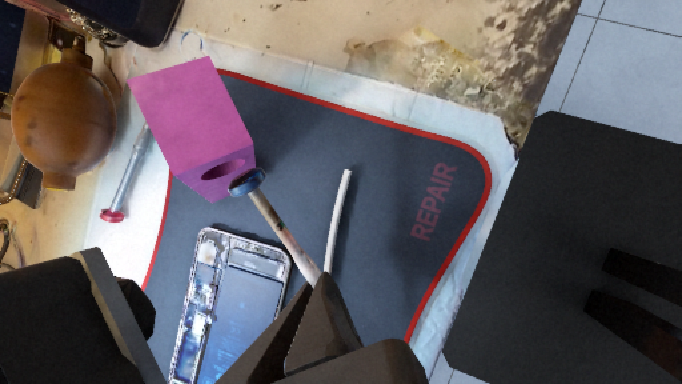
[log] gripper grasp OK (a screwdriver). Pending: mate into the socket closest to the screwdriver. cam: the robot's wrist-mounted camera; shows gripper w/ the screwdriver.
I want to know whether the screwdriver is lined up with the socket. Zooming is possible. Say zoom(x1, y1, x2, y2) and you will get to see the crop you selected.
zoom(130, 90, 370, 330)
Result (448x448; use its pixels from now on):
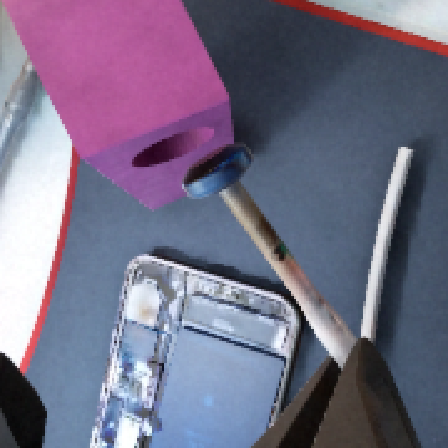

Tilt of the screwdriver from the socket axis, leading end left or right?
Left

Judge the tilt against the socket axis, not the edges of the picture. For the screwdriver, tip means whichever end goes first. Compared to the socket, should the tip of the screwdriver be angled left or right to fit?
Right.

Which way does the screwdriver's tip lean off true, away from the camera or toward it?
Toward

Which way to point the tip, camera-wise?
Away from the camera.

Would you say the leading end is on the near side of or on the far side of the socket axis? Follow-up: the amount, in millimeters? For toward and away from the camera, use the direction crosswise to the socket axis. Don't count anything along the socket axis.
Unclear from this view: probably between 9.0 mm to the near side and 1.0 mm to the far side. I'd look again from closer, or from another side.

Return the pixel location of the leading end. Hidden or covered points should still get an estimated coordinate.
[208, 156]

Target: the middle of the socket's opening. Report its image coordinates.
[174, 147]

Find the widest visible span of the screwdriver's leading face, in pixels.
69 px

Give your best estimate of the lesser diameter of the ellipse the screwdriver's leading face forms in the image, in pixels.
8 px

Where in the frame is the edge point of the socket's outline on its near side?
[167, 137]

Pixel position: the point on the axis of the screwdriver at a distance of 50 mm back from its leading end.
[310, 302]

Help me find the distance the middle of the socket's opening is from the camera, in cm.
15.5 cm

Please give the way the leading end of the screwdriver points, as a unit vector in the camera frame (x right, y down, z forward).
[-0.47, -0.82, -0.33]

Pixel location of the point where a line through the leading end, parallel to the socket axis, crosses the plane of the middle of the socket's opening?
[195, 131]

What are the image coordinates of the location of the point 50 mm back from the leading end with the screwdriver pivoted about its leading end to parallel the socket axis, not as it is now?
[296, 332]
